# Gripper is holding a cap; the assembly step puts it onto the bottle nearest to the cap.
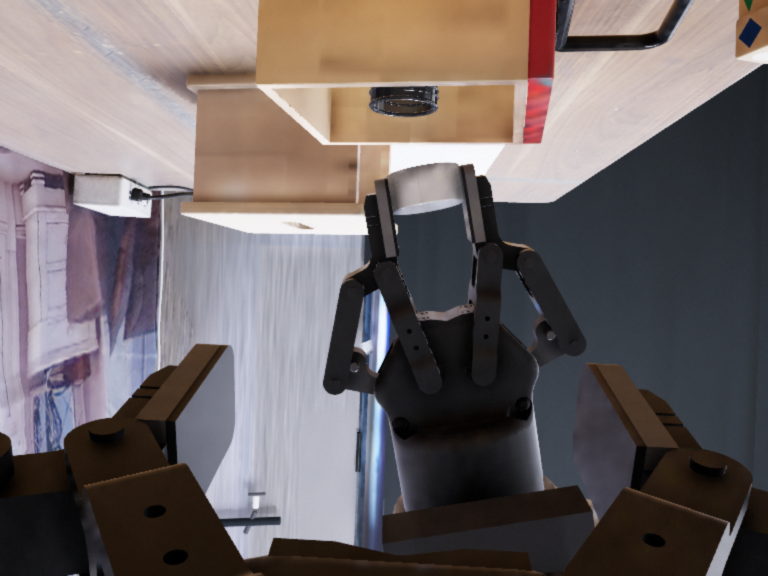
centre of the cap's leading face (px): [421, 171]
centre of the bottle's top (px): [403, 108]
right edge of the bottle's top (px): [438, 109]
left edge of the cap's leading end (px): [385, 177]
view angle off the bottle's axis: 75.0 degrees
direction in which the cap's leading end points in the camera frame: [-0.16, -0.99, 0.02]
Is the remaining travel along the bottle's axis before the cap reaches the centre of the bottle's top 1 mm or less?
no
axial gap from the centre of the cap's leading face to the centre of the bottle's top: 25.5 mm
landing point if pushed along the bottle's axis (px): [423, 120]
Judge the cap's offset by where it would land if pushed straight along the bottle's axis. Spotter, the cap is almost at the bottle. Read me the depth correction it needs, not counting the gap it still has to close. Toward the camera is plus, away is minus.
+20.9 mm
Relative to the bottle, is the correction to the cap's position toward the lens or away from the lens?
Toward the lens
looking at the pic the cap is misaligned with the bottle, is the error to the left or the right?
to the right
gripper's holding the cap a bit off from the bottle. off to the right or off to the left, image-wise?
to the right
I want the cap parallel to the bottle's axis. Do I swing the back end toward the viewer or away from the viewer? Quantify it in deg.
0.5 degrees toward
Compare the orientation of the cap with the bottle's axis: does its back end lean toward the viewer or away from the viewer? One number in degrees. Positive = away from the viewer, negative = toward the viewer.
+0.5
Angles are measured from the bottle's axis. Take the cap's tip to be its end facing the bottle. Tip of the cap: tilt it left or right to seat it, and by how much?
Right by 11.5°
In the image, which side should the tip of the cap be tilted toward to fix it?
Right
